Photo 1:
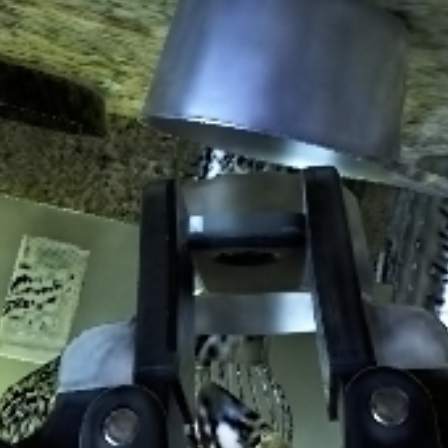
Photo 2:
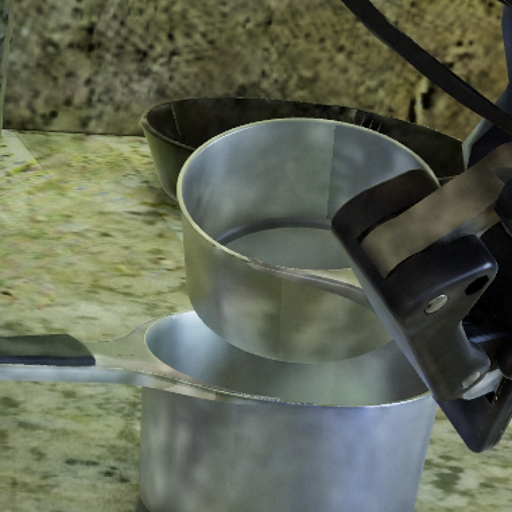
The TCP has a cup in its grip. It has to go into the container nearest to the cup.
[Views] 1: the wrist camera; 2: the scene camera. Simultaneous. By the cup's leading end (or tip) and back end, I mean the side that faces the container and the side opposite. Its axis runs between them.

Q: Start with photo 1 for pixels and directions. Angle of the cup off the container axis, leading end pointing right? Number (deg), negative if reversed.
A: -14.3
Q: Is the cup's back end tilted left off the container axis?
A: no
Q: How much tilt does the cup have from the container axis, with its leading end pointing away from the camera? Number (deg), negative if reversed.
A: 17.5
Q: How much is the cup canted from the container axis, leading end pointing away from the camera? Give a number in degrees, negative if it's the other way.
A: 17.5
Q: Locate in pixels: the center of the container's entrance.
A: [265, 150]
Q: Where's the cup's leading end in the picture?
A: [255, 205]
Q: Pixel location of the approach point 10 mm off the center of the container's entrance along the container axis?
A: [258, 180]
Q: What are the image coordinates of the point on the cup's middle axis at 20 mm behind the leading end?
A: [258, 267]
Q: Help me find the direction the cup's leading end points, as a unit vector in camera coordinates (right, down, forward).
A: [-0.02, -0.88, 0.48]
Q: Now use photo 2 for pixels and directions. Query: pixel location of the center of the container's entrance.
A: [295, 352]
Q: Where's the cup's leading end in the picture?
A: [303, 292]
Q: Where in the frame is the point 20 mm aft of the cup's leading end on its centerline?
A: [307, 234]
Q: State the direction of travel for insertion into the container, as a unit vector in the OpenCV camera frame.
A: [-0.14, 0.96, 0.23]
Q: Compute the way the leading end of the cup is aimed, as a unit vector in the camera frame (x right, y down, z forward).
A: [-0.09, 0.81, 0.58]
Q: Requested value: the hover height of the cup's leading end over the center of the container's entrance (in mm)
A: 18.2
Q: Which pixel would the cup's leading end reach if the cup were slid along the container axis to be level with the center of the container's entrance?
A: [295, 354]
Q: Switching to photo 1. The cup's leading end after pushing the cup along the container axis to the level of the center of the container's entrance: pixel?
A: [267, 150]
